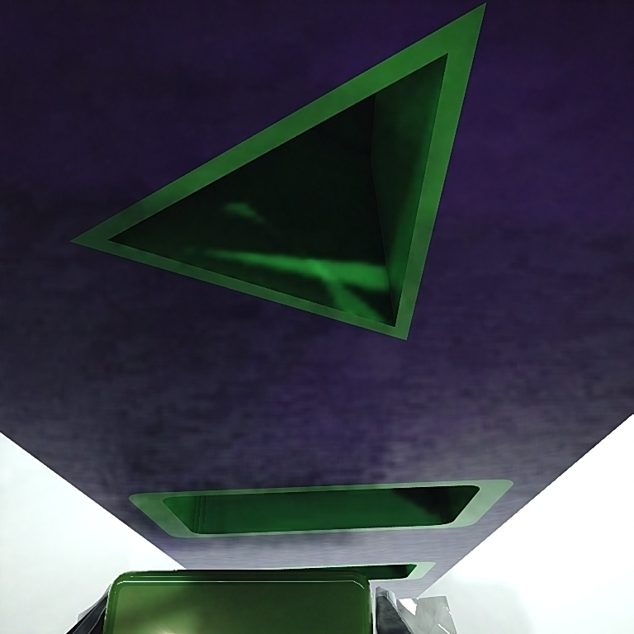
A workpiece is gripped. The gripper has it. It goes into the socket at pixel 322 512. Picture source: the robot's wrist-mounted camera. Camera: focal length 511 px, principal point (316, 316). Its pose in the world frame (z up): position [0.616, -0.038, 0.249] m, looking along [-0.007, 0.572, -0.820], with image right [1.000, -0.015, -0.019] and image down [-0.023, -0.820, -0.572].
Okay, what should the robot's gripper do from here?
Tilt the workpiece's tail end 9° towards the camera, pivoting on its leading end. Twist it 3° counterclockwise, as seen from its tail end. Shift the workpiece 12.9 mm right and 20.7 mm towards the camera. Then push it straight in.

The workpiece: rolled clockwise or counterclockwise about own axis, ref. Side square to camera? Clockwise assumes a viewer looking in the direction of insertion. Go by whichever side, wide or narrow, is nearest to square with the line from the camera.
counterclockwise

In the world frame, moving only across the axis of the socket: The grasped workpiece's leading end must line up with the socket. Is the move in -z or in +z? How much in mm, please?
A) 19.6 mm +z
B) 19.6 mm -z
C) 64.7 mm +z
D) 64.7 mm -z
A

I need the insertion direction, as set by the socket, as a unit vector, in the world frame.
[-0.02, 1.00, 0.00]

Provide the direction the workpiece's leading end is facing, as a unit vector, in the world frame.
[0.02, 0.99, 0.15]
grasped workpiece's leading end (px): (247, 569)
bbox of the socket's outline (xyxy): [158, 484, 483, 534]
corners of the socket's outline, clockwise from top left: (158, 497), (483, 484), (450, 524), (194, 534)
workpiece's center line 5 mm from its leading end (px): (245, 600)
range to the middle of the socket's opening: 8.8 cm
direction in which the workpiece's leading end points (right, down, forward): [0.00, -0.90, 0.44]
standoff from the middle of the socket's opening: 4.8 mm
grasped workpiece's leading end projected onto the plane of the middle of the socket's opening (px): (248, 542)
